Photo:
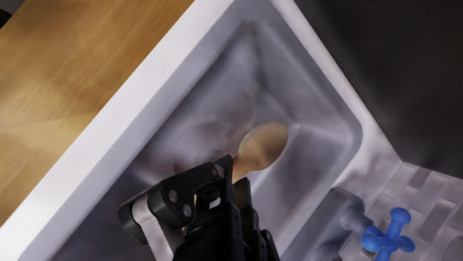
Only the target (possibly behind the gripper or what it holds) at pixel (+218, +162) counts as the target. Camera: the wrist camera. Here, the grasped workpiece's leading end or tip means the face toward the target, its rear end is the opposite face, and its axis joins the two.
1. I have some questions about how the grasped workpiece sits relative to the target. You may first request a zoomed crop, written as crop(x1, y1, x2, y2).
crop(140, 71, 330, 261)
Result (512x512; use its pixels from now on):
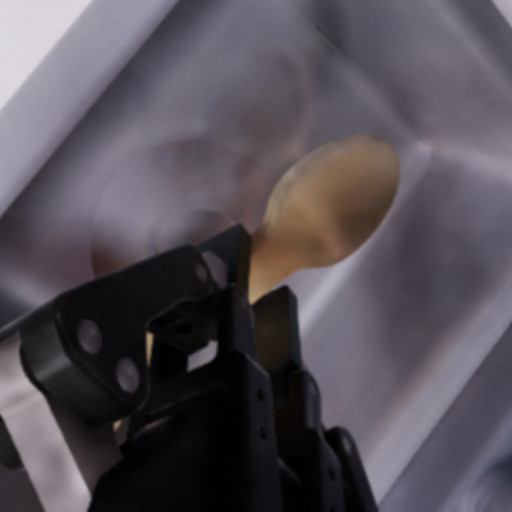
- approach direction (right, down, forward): [-0.34, -0.19, 0.92]
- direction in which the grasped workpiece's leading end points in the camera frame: [-0.31, -0.19, 0.93]
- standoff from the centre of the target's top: 34.4 mm
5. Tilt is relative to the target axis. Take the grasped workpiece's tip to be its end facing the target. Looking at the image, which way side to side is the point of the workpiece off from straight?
Right
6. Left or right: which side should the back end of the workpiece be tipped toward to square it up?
Right
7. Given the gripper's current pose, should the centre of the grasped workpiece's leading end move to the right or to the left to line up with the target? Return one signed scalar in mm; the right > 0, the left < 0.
4.5
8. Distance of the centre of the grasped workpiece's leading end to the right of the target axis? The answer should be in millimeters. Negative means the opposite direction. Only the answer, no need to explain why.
-4.5
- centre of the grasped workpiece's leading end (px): (226, 275)
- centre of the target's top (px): (213, 245)
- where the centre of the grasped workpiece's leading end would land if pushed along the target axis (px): (203, 243)
